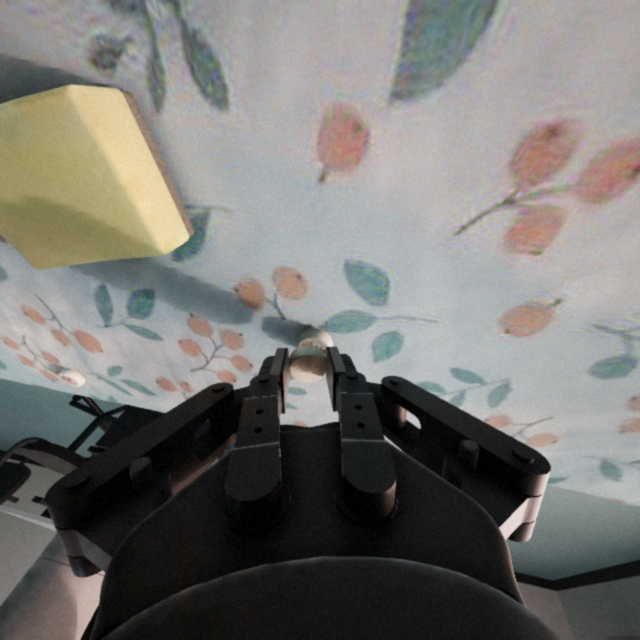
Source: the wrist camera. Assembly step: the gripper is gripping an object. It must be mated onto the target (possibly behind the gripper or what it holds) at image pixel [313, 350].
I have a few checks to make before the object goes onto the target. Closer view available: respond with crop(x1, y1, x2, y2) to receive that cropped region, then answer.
crop(270, 310, 370, 410)
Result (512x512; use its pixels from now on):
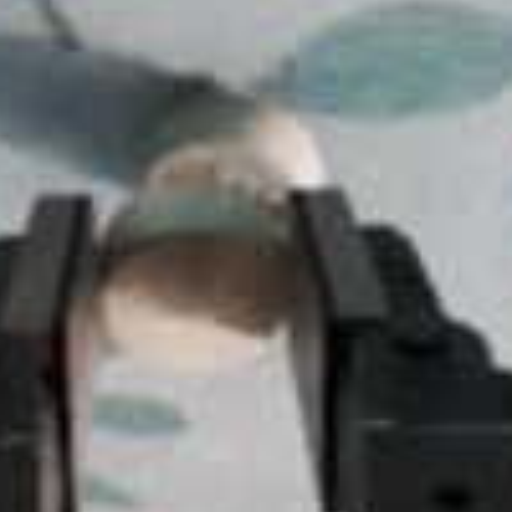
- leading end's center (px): (191, 251)
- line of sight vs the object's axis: 40°
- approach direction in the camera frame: [0.19, -0.62, 0.76]
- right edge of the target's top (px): (307, 231)
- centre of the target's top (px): (222, 205)
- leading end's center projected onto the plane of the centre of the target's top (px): (209, 194)
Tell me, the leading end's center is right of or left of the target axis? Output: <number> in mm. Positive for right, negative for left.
-2.1
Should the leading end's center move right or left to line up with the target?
right
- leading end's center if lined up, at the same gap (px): (205, 262)
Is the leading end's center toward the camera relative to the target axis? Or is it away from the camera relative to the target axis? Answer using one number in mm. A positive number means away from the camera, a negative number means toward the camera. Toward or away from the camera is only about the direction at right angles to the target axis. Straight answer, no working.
-1.3
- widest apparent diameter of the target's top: 176 px
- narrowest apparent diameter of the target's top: 120 px
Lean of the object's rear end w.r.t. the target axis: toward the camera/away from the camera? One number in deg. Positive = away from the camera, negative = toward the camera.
-11
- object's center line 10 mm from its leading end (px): (192, 304)
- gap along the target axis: 10.3 mm
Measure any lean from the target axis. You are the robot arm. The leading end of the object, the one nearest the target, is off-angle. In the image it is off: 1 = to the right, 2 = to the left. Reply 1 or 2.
2
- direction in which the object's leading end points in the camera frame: [-0.06, -0.52, 0.85]
